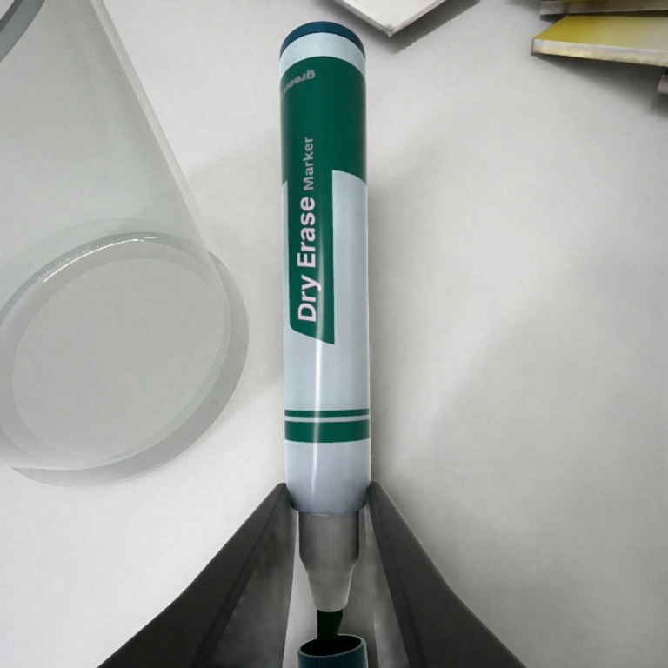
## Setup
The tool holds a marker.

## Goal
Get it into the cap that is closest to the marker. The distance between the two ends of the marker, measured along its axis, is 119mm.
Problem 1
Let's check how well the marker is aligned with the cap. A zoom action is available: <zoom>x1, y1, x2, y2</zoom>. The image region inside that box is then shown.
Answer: <zoom>200, 388, 480, 668</zoom>
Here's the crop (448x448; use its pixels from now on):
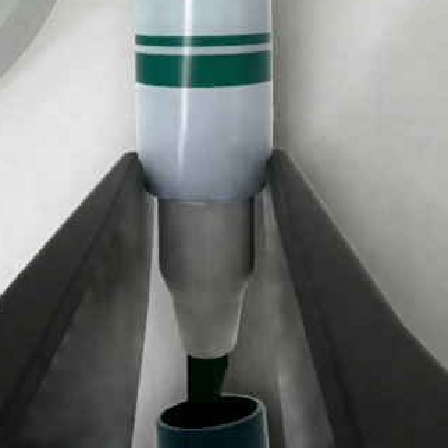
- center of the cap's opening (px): (209, 411)
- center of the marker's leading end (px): (206, 395)
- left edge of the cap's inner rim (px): (159, 417)
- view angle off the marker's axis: 61°
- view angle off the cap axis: 76°
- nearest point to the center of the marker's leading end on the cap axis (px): (206, 375)
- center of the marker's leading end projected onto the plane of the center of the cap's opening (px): (209, 436)
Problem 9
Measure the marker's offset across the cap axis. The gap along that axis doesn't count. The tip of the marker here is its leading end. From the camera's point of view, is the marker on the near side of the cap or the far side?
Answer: The near side.
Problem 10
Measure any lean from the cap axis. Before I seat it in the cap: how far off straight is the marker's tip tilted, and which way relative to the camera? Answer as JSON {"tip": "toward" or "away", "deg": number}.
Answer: {"tip": "away", "deg": 16}
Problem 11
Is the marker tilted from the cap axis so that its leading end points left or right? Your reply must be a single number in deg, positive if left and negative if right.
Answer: 4
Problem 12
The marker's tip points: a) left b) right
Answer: a
